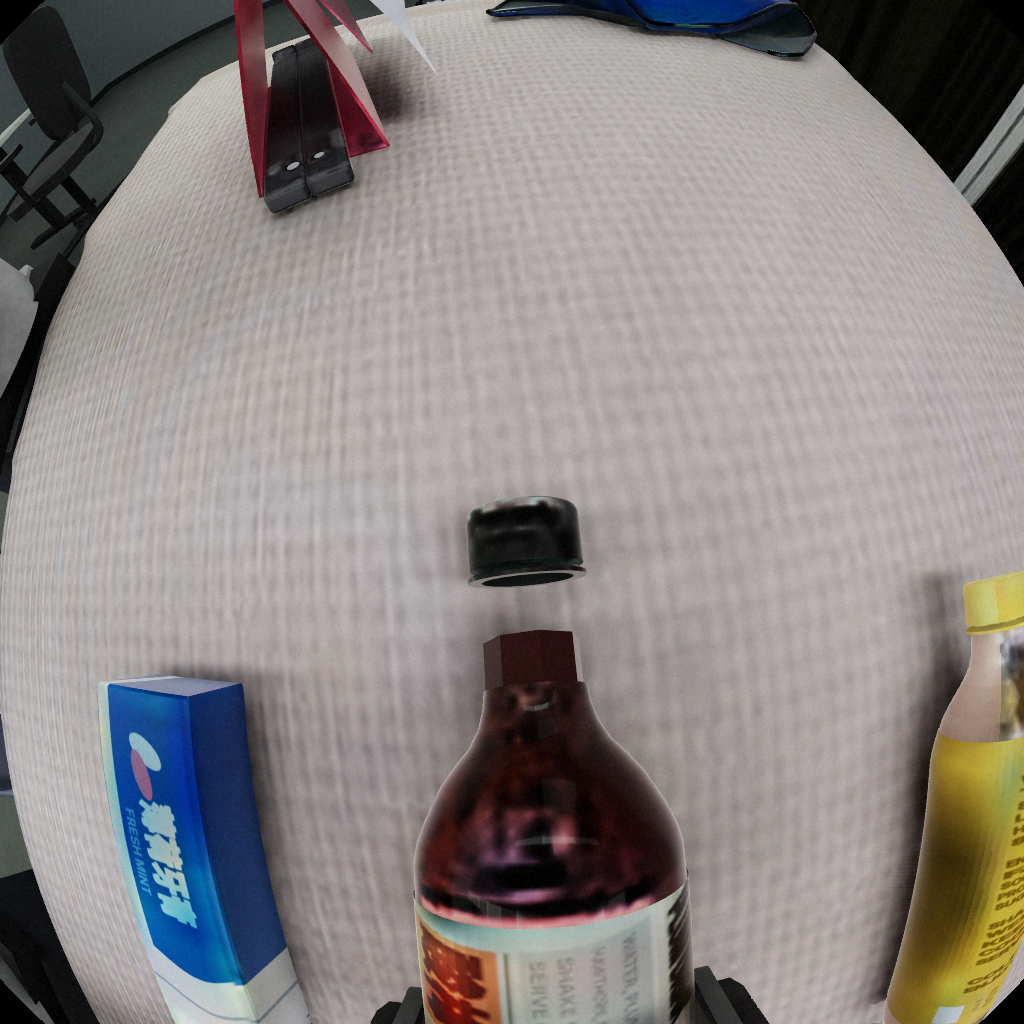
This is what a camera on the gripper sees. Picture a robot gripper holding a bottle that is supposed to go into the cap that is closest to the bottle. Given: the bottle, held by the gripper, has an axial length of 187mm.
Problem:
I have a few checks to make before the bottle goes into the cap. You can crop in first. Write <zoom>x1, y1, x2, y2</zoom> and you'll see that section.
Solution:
<zoom>280, 514, 790, 1024</zoom>
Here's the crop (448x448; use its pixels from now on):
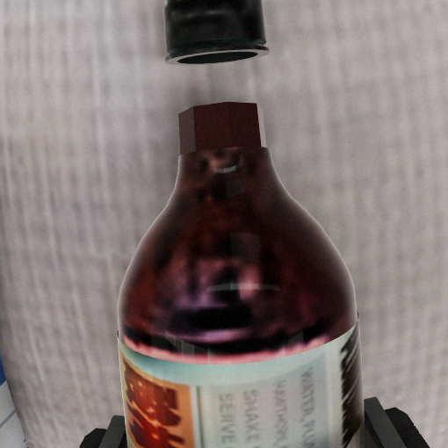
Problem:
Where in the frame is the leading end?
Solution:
(221, 112)
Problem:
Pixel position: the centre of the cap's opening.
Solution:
(217, 58)
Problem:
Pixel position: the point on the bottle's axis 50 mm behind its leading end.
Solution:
(235, 288)
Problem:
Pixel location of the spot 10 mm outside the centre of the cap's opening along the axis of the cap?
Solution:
(221, 93)
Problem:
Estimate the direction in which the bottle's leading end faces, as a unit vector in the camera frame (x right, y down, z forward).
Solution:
[-0.07, -0.87, 0.48]
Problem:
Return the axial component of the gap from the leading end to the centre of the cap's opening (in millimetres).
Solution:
15.2 mm
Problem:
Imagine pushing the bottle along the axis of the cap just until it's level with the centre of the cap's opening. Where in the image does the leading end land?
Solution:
(216, 59)
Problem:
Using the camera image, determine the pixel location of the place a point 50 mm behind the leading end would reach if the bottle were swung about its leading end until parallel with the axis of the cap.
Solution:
(235, 276)
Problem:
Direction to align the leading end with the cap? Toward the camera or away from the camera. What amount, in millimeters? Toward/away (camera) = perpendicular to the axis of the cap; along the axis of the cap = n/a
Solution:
Unclear from this view: somewhere between 4.0 mm toward and 7.0 mm away. A closer look or another angle would help.
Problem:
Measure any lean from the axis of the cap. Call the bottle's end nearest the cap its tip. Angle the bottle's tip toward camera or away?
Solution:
toward
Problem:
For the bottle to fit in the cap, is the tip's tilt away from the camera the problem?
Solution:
Yes
